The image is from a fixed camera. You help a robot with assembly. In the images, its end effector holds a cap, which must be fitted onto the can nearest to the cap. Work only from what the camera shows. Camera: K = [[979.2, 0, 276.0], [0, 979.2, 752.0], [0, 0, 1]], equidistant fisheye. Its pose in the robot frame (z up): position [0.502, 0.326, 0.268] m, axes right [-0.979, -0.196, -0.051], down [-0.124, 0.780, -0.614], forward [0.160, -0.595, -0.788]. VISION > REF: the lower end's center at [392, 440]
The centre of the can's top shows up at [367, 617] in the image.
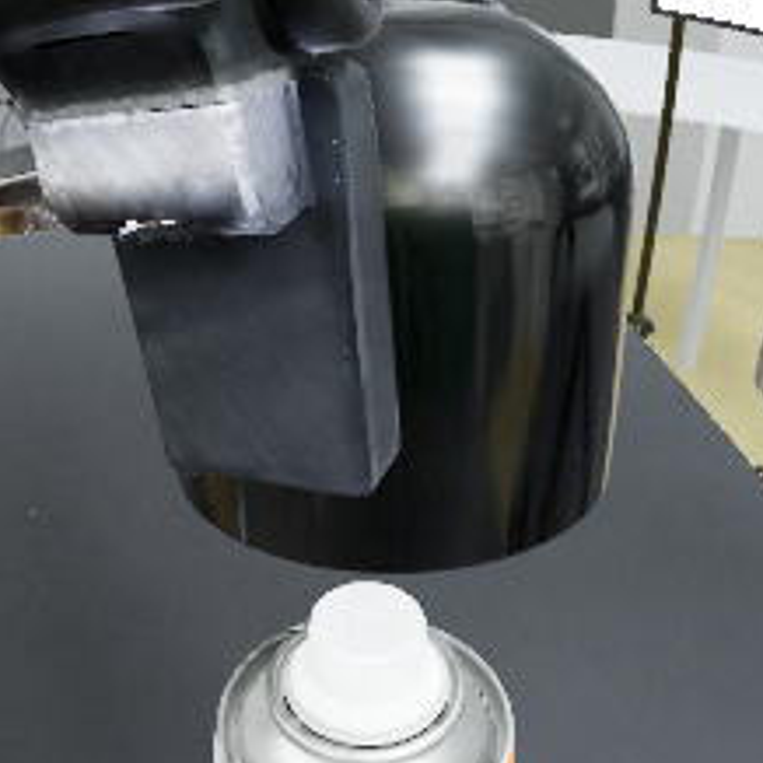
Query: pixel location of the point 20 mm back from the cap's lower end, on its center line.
[389, 290]
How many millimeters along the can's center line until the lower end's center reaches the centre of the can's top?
35.3 mm
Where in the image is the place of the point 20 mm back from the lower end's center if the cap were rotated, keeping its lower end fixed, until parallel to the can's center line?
[395, 293]
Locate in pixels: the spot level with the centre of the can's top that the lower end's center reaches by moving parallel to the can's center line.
[384, 641]
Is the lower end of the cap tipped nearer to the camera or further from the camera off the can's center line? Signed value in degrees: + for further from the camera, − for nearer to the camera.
-3
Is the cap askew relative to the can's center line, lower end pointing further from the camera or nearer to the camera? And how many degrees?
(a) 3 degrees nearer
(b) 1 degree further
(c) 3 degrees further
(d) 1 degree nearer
a
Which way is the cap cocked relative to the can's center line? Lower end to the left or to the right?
right
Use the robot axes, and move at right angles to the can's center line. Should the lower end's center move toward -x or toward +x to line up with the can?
+x
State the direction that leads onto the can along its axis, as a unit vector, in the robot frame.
[0.00, 0.00, -1.00]
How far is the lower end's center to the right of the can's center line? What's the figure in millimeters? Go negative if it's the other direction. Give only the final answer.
2.6
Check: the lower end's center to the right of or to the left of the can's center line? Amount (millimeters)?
right, 2.6 mm
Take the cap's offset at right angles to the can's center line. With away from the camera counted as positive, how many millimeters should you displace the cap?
4.8 mm
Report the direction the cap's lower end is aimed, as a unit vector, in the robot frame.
[-0.04, 0.04, -1.00]
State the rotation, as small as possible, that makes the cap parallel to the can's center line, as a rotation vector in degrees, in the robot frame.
[-2, -2, 0]
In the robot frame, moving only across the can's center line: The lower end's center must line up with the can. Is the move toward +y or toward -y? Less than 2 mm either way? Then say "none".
-y
